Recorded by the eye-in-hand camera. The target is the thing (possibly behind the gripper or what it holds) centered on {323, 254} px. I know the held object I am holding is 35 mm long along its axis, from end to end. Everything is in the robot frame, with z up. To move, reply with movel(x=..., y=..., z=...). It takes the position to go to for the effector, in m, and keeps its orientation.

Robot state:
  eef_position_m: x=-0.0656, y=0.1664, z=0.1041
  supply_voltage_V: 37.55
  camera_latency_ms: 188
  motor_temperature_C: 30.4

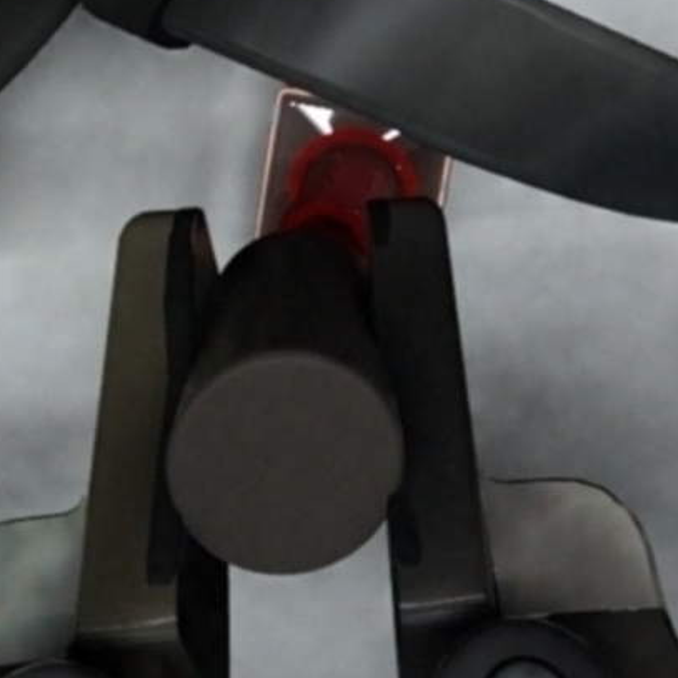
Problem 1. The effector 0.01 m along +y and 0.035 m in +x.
movel(x=-0.0306, y=0.1764, z=0.1041)
